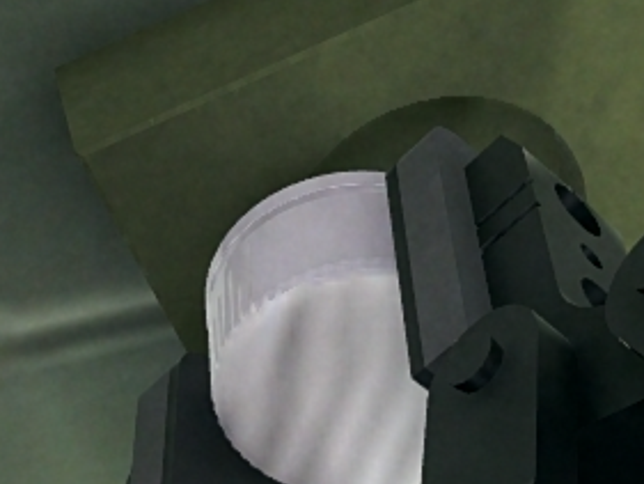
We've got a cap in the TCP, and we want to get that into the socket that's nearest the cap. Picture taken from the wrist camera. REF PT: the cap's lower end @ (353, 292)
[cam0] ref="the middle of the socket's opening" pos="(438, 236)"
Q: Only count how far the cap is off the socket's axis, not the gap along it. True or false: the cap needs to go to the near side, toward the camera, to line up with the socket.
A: False

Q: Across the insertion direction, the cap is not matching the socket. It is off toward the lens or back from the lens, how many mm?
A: Toward the lens, 4.5 mm.

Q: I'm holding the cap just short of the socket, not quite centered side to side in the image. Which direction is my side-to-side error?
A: Leftward.

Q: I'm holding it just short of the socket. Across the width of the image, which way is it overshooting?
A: To the left.

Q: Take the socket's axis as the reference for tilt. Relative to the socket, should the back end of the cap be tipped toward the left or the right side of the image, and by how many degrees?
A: Toward the right side, 9 degrees
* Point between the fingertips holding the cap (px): (358, 345)
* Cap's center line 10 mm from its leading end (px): (363, 352)
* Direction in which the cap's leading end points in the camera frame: [-0.14, -0.63, 0.77]

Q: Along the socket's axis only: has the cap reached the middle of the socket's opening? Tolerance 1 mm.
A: No
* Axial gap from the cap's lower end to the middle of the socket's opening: 8.6 mm
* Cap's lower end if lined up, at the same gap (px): (460, 278)
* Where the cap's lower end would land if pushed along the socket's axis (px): (334, 249)
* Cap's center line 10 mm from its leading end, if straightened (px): (377, 347)
